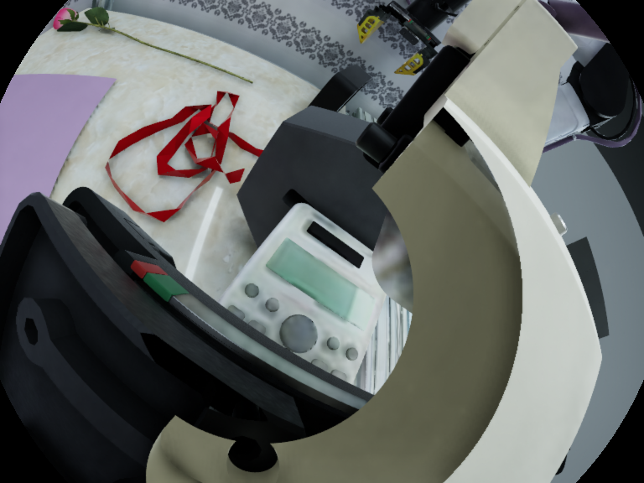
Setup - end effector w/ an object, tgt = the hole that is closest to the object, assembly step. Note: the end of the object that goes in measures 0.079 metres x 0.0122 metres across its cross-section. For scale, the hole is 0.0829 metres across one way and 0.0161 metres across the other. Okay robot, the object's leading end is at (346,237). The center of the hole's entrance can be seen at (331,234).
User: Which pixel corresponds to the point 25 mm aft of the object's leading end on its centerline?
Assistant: (331,265)
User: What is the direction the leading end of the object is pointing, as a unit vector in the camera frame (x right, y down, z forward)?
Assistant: [0.42, -0.67, 0.61]
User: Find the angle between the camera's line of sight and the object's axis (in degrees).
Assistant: 49°
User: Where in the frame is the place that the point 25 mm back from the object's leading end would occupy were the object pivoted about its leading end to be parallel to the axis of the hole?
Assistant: (331,265)
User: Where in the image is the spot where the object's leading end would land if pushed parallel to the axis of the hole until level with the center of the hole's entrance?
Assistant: (346,236)
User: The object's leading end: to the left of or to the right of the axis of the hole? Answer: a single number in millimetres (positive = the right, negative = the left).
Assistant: 9.6
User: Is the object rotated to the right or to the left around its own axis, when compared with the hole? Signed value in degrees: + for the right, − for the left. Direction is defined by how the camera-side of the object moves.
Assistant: -11
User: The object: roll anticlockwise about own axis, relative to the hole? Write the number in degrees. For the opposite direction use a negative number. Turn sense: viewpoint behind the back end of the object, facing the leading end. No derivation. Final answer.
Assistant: 11
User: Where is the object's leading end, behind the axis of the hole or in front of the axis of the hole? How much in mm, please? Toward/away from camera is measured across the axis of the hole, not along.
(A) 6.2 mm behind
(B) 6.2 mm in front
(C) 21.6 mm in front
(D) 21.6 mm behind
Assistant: B
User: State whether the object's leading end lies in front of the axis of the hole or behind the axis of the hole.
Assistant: In front
